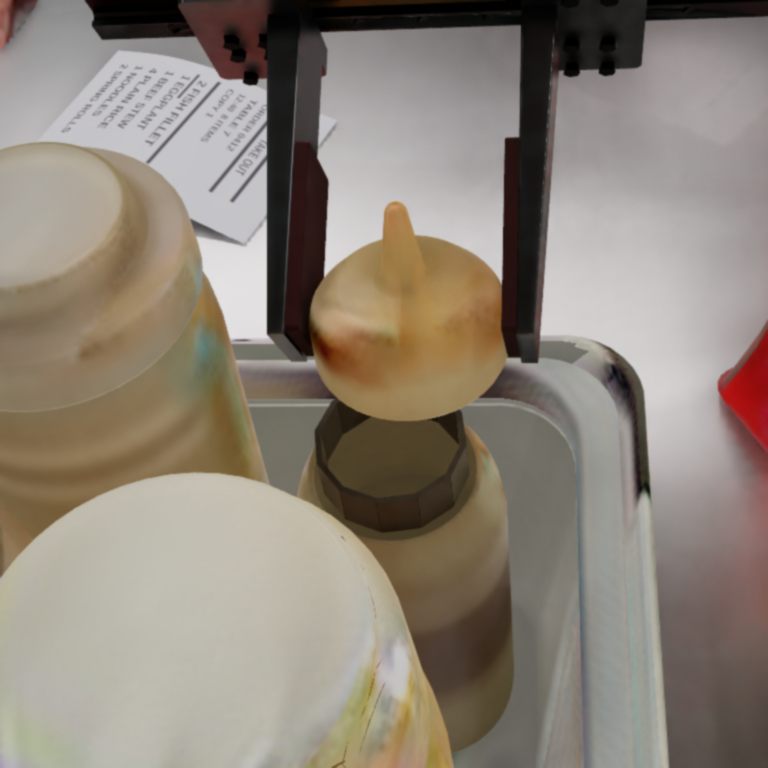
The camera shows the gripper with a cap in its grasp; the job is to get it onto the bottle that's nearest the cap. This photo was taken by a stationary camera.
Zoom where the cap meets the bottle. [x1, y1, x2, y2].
[170, 260, 600, 690]
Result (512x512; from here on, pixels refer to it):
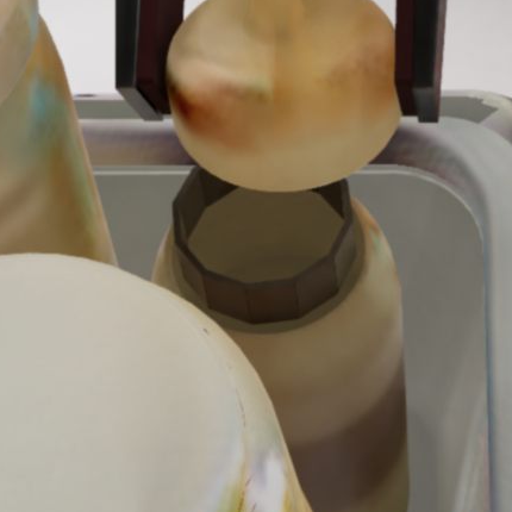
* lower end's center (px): (288,106)
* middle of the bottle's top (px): (261,211)
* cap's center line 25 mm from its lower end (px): (276,7)
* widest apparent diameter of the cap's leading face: 232 px
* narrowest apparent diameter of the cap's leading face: 168 px
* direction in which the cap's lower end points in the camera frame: [0.10, 0.66, 0.74]
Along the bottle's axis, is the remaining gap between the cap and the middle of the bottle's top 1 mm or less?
no
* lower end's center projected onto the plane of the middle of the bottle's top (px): (300,206)
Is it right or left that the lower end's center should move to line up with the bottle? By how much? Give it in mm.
left, 7.7 mm
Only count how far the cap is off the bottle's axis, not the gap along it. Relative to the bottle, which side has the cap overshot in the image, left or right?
Right
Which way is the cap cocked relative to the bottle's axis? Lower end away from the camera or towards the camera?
towards
